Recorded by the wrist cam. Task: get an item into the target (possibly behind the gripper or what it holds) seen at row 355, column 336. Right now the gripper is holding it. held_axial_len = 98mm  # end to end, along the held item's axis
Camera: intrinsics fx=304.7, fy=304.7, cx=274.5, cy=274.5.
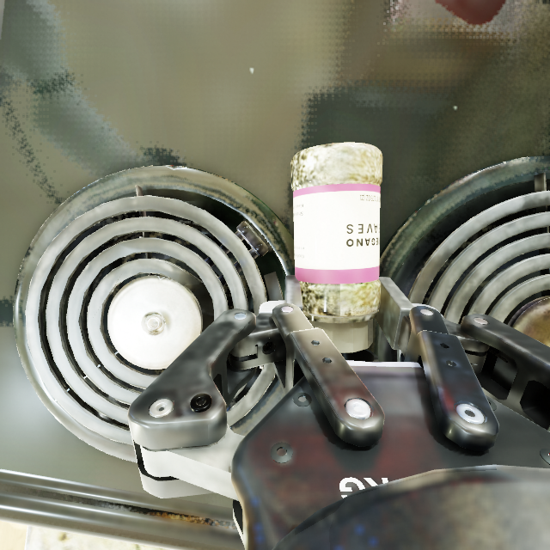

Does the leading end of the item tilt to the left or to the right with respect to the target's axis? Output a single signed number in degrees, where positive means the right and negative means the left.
-1
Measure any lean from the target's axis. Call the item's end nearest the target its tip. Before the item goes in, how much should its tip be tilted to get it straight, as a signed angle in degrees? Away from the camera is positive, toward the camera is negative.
-3°
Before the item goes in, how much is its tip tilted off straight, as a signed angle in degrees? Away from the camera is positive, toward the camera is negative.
+3°
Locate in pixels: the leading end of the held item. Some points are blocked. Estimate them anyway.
(336, 340)
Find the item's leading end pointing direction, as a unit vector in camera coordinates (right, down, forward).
[0.03, 0.99, 0.13]
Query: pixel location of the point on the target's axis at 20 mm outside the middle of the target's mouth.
(335, 319)
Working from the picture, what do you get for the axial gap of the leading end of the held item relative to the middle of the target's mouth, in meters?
0.009 m
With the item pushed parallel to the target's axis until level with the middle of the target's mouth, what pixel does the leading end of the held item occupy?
(336, 355)
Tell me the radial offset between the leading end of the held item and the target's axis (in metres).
0.000 m
